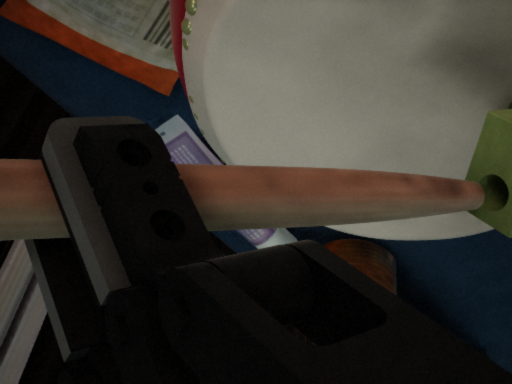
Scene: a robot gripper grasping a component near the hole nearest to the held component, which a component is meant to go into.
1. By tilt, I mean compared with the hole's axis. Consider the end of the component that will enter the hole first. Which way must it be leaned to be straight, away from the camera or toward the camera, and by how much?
Toward the camera, 4°

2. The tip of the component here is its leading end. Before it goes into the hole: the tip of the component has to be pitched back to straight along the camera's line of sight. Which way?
Toward the lens

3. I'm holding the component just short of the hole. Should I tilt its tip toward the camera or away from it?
Toward the camera.

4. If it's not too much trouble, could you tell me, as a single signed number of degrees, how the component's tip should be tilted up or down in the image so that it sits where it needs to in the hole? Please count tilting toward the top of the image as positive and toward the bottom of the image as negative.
+6°
